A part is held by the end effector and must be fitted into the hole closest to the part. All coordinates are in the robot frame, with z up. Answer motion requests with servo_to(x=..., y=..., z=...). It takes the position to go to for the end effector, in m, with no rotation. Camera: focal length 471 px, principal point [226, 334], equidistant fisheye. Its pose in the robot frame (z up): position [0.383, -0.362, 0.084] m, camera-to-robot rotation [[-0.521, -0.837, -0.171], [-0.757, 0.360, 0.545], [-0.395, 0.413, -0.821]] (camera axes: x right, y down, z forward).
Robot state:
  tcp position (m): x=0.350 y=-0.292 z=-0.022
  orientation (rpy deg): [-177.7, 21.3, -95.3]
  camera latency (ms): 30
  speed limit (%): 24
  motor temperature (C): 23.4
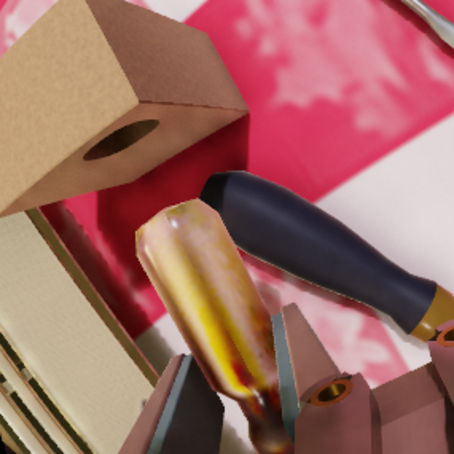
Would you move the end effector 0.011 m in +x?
servo_to(x=0.361, y=-0.292, z=-0.022)
